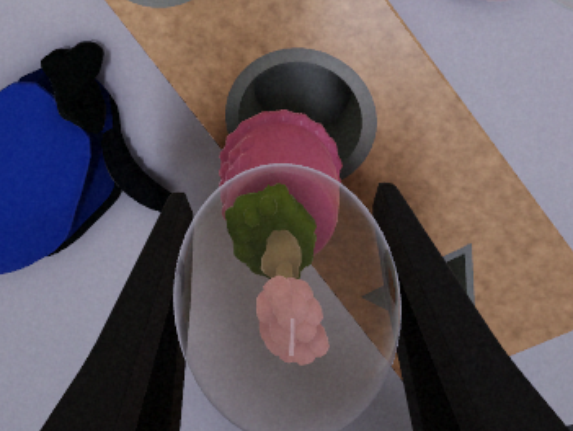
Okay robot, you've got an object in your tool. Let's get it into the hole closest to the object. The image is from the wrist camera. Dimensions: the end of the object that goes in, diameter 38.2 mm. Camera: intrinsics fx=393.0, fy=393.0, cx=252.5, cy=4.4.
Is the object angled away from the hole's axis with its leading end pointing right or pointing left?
left
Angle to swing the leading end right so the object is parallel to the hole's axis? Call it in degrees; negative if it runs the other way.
6
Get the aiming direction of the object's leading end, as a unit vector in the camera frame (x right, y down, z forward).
[0.04, -0.17, 0.99]
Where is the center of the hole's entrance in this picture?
[298, 120]
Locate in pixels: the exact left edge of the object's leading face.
[220, 157]
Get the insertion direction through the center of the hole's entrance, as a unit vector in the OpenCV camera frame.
[0.15, -0.17, 0.97]
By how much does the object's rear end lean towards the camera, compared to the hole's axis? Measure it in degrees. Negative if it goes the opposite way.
1
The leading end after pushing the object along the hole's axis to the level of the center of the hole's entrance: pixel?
[280, 156]
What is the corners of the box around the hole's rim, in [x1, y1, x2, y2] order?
[238, 62, 361, 176]
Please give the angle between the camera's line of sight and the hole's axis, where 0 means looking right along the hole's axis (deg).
26°
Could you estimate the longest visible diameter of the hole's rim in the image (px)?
124 px
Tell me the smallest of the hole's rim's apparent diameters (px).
113 px
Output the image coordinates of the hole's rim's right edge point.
[361, 130]
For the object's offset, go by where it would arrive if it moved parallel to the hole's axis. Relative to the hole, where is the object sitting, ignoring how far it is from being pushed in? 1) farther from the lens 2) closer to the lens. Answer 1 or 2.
1
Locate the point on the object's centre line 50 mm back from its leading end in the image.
[286, 312]
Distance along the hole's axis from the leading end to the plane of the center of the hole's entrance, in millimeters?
4 mm
